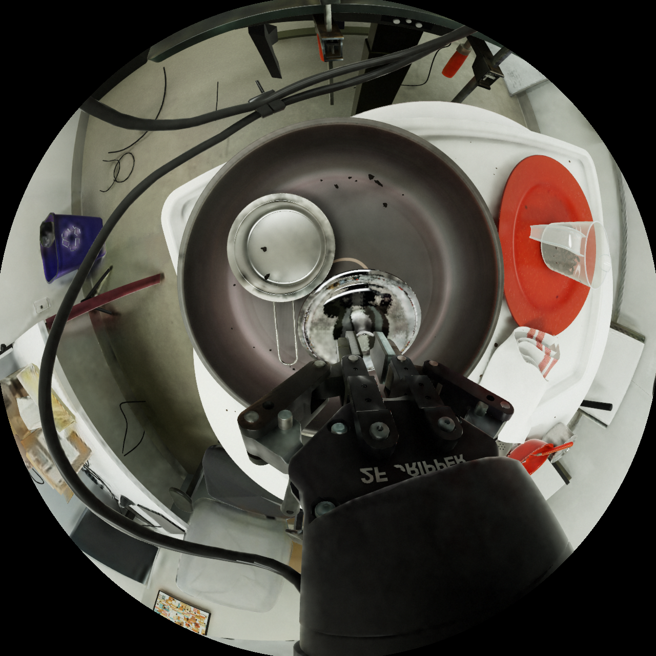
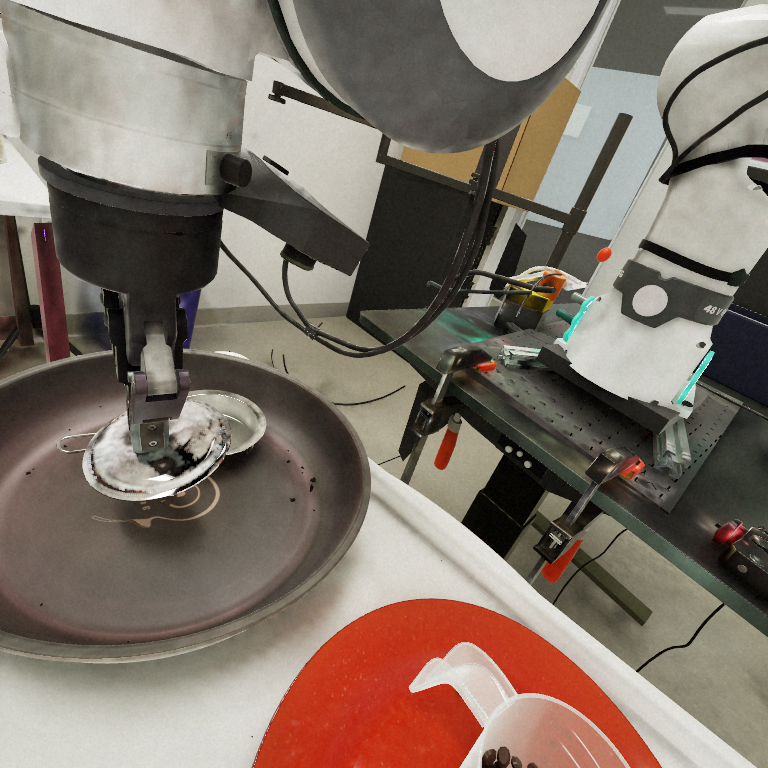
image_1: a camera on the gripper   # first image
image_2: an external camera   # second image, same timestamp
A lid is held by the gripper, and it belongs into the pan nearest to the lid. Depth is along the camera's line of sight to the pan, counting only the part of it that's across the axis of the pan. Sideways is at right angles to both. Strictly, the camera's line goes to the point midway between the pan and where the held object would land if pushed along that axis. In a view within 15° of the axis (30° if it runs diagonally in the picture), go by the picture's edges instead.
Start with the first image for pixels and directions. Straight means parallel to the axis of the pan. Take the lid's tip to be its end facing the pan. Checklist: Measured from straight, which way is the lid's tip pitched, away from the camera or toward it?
The tip is pitched 14° toward the camera.
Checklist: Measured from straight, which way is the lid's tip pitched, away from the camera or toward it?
The tip is pitched 14° toward the camera.
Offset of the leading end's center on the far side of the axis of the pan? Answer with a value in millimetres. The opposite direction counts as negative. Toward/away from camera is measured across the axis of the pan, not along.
19.0
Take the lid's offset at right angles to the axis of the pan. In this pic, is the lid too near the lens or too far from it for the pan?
Too far
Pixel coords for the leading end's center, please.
(361, 328)
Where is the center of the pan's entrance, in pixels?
(346, 302)
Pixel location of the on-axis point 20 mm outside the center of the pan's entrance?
(348, 309)
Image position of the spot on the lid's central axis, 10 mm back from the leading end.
(363, 336)
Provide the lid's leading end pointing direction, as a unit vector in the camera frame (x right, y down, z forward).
[-0.03, -0.58, 0.81]
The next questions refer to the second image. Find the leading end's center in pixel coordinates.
(161, 444)
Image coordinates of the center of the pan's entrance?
(181, 445)
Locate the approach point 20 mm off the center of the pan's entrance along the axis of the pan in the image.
(182, 425)
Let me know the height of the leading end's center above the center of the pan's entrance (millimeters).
13.7
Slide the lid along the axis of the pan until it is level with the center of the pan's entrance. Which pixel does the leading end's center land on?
(161, 458)
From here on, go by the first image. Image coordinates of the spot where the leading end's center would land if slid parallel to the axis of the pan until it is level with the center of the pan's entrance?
(359, 321)
